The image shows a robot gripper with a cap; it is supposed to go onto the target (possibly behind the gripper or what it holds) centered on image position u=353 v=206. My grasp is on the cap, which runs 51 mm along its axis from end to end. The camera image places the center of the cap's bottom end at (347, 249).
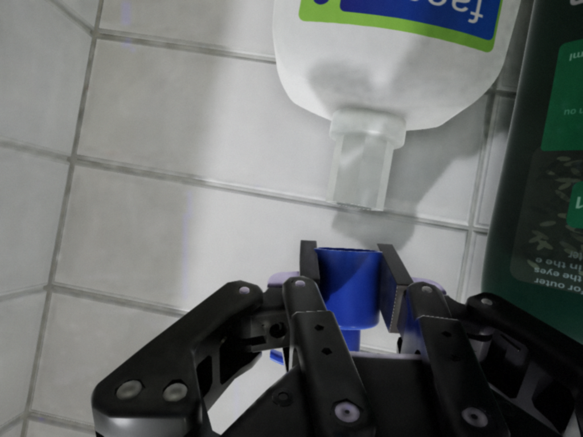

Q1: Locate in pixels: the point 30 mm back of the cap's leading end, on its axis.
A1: (344, 319)
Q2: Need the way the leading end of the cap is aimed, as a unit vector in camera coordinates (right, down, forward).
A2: [0.05, -1.00, 0.03]
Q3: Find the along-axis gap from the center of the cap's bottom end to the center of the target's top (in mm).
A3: 19.1 mm
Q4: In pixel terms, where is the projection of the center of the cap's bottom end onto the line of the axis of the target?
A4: (346, 249)
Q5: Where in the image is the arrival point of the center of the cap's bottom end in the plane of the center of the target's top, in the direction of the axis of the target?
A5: (355, 206)
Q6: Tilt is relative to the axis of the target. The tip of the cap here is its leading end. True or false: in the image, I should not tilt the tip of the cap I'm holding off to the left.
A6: True
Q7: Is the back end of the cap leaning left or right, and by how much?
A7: Right, 7°
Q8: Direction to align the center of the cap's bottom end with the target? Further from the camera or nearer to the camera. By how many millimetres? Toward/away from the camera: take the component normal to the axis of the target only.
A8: Hard to tell from this view: probably between 16.0 mm nearer and 11.0 mm further. I'd look again from closer, or from another side.
